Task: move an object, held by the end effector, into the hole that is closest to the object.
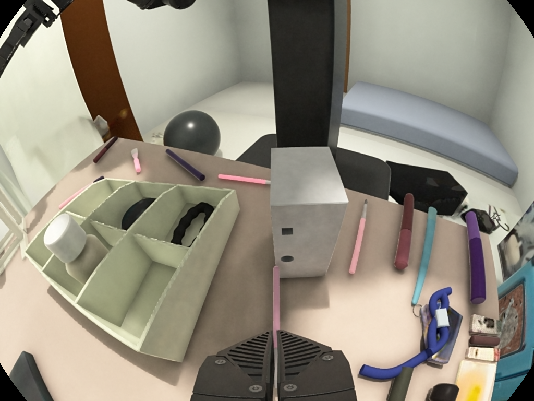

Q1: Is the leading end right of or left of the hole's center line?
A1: left

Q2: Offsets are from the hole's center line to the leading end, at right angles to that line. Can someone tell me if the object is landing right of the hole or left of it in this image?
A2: It's landing left of it.

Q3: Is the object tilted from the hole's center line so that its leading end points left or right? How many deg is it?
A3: 0 degrees

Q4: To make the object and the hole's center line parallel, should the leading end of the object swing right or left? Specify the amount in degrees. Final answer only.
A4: 0 degrees

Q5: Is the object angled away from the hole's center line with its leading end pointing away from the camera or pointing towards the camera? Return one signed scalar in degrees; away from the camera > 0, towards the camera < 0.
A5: -1

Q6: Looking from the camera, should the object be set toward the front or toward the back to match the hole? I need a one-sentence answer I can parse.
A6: It should be set toward the front.
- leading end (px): (276, 266)
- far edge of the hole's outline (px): (287, 262)
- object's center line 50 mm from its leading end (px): (276, 330)
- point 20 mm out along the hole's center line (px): (288, 283)
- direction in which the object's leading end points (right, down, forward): [0.02, -0.72, 0.70]
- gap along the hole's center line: 2.4 mm
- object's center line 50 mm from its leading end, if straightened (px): (275, 330)
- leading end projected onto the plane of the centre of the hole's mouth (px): (276, 264)
